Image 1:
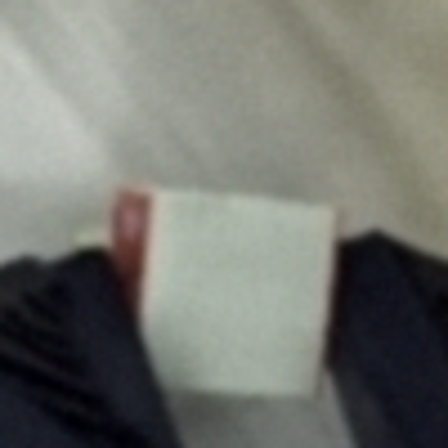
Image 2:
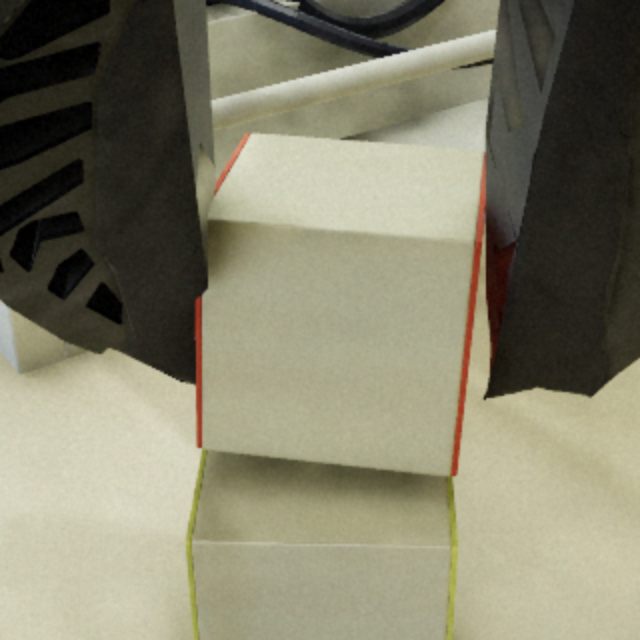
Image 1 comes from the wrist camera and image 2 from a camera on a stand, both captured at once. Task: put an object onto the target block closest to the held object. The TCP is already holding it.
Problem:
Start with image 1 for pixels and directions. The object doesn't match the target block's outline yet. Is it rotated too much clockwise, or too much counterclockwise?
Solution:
It's rotated too much clockwise.
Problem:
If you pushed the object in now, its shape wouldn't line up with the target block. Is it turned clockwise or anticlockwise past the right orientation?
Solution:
It's turned clockwise past it.
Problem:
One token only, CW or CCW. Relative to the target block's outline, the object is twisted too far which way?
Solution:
CW
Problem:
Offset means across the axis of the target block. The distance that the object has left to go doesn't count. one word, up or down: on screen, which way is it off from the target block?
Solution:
up
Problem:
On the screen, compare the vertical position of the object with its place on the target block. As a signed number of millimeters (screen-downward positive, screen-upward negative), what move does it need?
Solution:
+9.5 mm
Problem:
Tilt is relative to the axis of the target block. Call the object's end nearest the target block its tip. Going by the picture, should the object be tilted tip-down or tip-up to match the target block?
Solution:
tip-up
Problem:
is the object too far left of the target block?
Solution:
no
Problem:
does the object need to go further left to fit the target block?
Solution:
yes
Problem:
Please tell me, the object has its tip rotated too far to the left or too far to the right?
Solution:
Too far to the left.
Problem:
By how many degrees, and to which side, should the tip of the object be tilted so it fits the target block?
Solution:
3° to the right
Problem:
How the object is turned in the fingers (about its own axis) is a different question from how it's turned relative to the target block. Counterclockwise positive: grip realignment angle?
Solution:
+6°
